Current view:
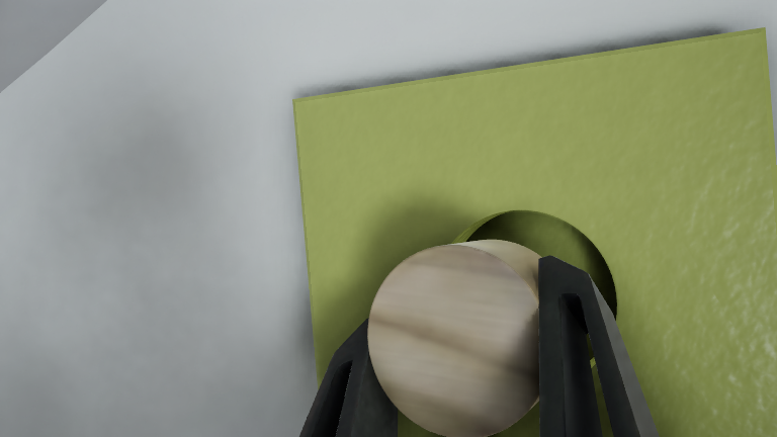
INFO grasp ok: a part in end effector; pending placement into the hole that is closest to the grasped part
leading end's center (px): [493, 322]
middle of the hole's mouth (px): [521, 301]
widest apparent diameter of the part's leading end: 170 px
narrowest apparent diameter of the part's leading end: 157 px
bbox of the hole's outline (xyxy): [433, 210, 616, 393]
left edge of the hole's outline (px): [433, 296]
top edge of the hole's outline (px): [521, 210]
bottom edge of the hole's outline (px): [520, 392]
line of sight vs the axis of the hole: 14 degrees
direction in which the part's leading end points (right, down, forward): [0.43, -0.02, 0.90]

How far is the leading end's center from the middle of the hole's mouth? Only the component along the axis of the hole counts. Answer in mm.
Hard to tell from nearly end-on: roughly 4 to 20 mm. A look from the side would settle it.
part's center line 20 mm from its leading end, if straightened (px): [465, 344]
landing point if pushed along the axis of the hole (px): [503, 314]
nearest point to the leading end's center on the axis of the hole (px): [511, 309]

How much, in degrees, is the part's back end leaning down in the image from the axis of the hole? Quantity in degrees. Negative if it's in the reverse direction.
-1

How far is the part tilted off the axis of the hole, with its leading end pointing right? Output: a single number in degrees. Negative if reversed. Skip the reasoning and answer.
5

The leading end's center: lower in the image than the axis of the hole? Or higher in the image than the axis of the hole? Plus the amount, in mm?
lower, 2.7 mm
